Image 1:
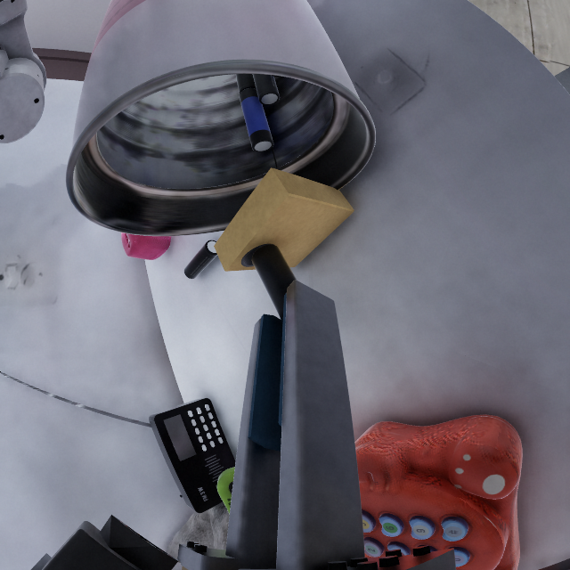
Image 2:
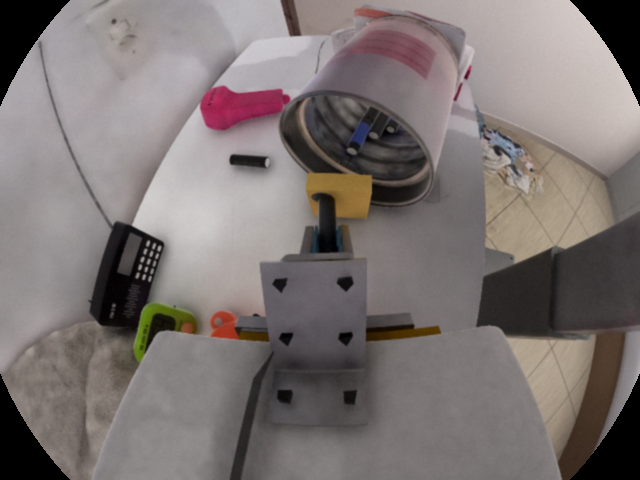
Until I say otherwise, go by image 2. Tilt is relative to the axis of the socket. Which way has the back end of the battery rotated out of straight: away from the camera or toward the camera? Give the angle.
Toward the camera, 8°
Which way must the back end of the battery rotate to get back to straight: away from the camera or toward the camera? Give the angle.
Away from the camera, 8°
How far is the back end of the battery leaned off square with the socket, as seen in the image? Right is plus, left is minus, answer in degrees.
5°
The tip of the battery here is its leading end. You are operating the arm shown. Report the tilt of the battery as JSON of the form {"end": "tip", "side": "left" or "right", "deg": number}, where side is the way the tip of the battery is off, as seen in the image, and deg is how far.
{"end": "tip", "side": "left", "deg": 5}
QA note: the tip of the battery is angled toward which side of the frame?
Left
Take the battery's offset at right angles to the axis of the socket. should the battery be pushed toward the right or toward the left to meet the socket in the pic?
toward the left
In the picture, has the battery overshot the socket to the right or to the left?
It has overshot to the right.
